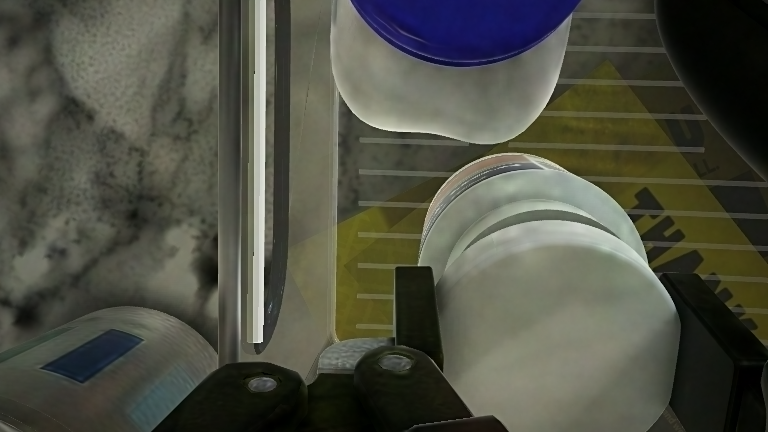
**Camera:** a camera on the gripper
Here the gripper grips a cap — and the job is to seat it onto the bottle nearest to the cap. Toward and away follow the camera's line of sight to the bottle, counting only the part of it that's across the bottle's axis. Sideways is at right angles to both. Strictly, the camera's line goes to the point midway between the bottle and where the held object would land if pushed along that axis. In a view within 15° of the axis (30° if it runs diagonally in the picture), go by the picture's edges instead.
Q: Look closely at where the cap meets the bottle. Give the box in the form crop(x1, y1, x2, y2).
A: crop(340, 62, 710, 432)
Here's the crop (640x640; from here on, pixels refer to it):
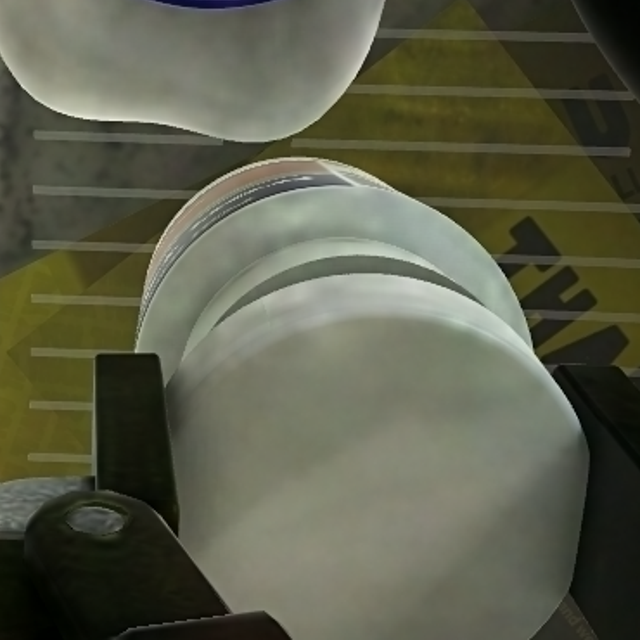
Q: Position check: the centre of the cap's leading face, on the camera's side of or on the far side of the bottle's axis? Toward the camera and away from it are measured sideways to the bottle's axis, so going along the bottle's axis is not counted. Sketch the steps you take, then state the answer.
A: Leading end at x=352, y=472, bottle at x=355, y=431
Gap along the axis ≈ 6.7 mm
Pushed straight on, it lands at x=346, y=455
Its miss has a component of 18.7 px away from the camera
Scale that way ≈ 8.52 px/mm
Offset = 18.7 / 8.52 = 2.2 mm
=> far side
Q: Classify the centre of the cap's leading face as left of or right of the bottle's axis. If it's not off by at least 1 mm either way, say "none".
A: left
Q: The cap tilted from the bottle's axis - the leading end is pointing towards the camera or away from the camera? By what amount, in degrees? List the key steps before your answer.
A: If it were straight, the cap would be seen about 17° from end-on
It's seen about 28° from end-on
Its tail end leans 28 - 17 = 11° away from the camera, so its leading end points towards the camera
=> towards, 11 deg
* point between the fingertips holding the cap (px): x=344, y=431
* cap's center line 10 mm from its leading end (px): x=368, y=515
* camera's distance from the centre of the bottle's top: 17.6 cm
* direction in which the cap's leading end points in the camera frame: [0.01, -0.33, 0.95]
